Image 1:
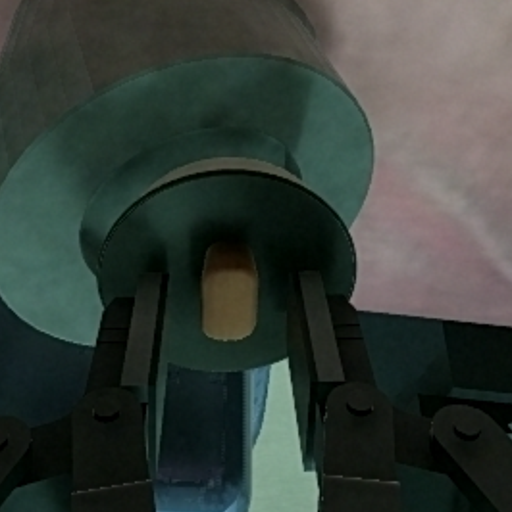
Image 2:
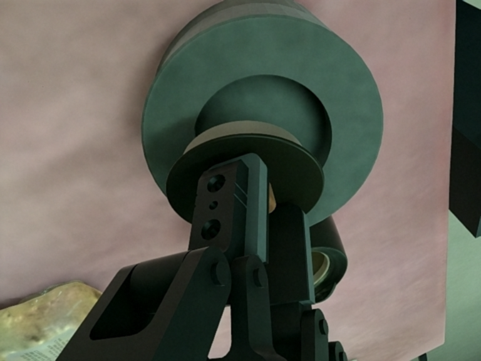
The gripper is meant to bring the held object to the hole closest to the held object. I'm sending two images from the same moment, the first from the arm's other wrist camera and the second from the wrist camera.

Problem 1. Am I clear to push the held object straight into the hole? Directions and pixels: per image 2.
No. Tilt the held object's tail end 19.3° toward the viewer, pivoting on its leading end. Move the held object 8.9 mm to the right and 0.9 mm toward the viewer. Then guide it straight in.
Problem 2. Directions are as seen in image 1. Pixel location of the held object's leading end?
[227, 240]
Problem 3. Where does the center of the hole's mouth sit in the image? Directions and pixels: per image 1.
[195, 216]
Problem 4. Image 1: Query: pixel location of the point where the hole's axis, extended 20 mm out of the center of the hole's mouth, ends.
[218, 274]
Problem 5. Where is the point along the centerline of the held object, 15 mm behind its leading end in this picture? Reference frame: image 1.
[228, 283]
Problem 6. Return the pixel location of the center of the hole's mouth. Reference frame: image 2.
[262, 143]
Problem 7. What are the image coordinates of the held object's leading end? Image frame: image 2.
[243, 166]
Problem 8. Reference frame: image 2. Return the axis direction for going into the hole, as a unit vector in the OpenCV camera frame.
[-0.02, -0.51, 0.86]
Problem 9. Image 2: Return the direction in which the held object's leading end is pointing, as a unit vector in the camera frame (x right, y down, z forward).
[-0.05, -0.77, 0.64]
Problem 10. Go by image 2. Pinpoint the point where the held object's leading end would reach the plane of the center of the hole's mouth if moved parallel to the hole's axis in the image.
[242, 147]
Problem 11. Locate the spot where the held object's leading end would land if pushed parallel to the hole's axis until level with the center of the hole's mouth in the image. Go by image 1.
[207, 191]
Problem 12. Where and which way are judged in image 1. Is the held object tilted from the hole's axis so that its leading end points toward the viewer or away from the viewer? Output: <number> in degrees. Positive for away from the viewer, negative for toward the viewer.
+13.5
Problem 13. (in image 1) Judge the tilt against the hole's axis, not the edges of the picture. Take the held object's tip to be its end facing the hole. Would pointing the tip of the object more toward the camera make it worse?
No
